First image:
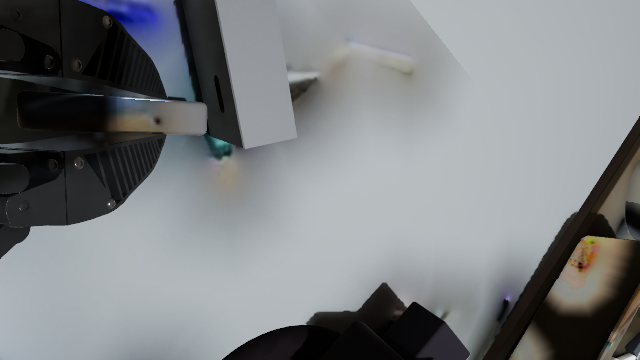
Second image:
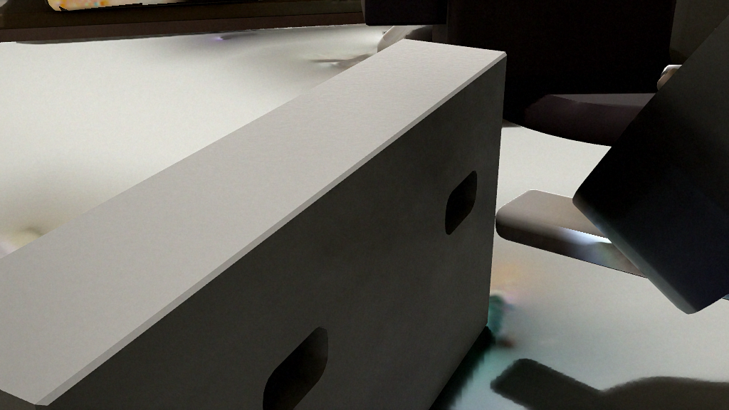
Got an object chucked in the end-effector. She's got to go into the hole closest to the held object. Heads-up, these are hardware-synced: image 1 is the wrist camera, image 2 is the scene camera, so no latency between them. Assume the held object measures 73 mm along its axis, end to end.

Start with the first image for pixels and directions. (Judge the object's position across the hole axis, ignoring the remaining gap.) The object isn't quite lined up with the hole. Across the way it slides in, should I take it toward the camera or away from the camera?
toward

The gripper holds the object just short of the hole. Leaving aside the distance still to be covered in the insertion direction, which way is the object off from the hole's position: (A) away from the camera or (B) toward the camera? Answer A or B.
A

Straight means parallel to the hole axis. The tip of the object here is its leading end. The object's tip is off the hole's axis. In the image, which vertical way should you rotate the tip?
Up

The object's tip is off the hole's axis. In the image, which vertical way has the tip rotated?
Down

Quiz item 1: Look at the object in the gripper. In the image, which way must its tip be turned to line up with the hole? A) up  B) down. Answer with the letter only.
A

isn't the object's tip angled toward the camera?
no

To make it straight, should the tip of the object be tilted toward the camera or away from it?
The tip should be tilted 6° toward the camera.

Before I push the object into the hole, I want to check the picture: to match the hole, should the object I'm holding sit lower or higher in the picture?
higher

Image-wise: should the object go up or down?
Up
